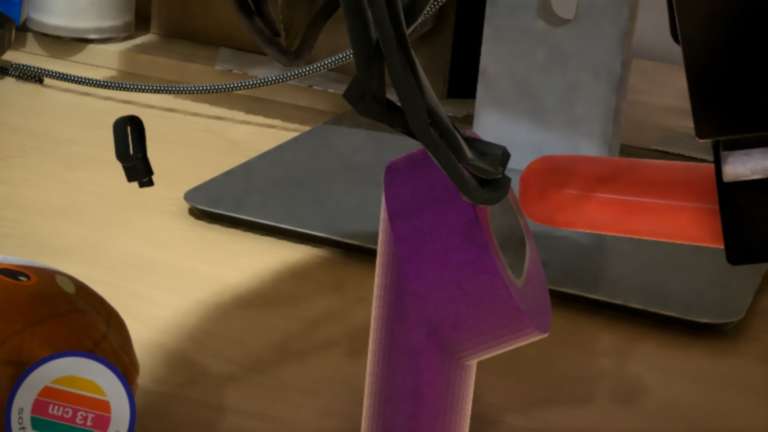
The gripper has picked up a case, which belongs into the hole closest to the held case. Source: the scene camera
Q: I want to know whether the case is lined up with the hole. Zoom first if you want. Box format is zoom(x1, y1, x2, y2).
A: zoom(420, 0, 760, 340)
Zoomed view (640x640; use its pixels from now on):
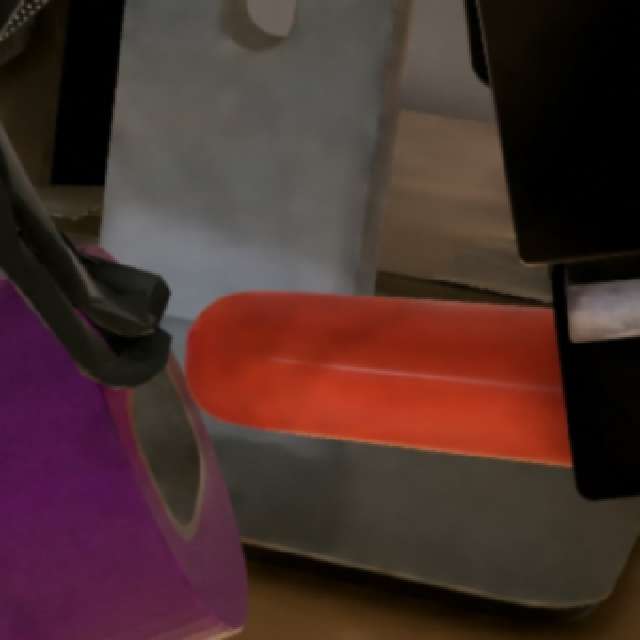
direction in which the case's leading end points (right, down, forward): [-0.97, -0.10, 0.21]

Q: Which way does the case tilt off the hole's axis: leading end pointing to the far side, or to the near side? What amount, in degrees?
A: 3.4° to the near side

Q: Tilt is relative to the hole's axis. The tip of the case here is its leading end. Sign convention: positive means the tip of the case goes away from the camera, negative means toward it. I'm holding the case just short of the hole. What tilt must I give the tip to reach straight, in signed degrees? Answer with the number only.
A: 3.4
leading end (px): (187, 350)
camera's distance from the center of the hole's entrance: 42.3 cm

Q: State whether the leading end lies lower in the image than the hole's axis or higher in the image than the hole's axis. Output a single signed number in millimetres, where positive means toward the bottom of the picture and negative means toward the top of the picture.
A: -11.6
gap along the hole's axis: 4.3 mm
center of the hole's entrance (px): (167, 435)
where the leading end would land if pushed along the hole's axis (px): (163, 359)
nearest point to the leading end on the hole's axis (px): (192, 426)

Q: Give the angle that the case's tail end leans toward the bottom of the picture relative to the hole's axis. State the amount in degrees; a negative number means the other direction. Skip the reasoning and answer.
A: 26.7

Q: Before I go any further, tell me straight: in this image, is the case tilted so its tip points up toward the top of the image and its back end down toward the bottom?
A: Yes

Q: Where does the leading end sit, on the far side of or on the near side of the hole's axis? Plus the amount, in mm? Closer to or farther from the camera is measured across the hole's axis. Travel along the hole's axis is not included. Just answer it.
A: 19.7 mm to the far side
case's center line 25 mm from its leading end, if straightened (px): (329, 294)
